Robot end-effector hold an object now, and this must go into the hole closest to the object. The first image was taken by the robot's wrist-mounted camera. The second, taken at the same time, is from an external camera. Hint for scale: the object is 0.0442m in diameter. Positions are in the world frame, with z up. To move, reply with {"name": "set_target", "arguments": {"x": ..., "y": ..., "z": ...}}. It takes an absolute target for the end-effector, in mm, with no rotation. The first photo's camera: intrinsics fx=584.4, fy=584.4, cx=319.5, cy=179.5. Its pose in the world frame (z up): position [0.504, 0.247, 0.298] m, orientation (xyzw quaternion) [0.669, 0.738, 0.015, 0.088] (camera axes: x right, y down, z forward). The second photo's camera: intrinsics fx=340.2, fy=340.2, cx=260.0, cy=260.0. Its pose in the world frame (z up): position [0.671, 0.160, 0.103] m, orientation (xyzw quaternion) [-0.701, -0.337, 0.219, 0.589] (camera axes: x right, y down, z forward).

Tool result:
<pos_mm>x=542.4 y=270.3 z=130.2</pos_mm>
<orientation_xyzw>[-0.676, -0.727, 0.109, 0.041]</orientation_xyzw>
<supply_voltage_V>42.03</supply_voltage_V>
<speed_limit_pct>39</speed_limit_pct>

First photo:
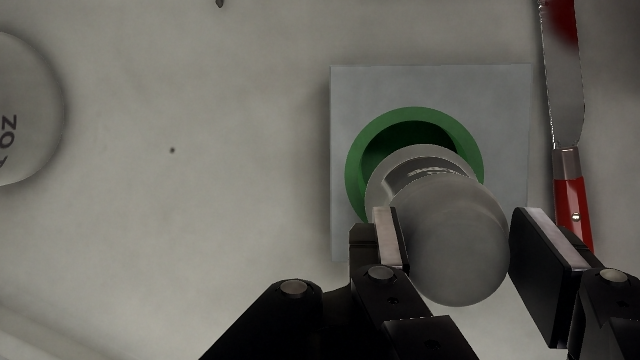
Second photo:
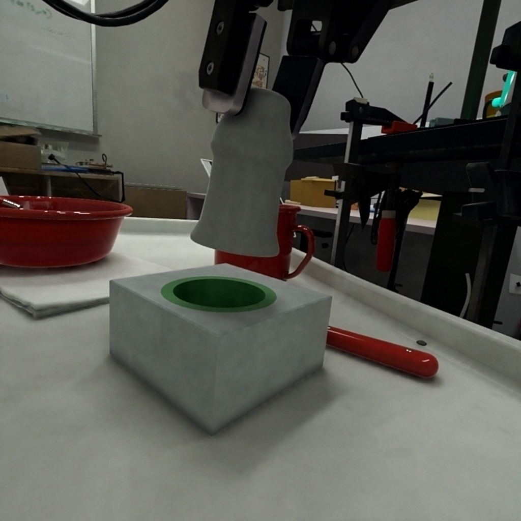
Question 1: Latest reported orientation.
[-0.676, -0.727, 0.109, 0.041]
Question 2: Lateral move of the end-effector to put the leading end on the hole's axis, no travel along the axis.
{"name": "set_target", "arguments": {"x": 536.5, "y": 267.5, "z": 130.2}}
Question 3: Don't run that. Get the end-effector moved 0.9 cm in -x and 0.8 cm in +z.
{"name": "set_target", "arguments": {"x": 533.4, "y": 270.3, "z": 138.2}}
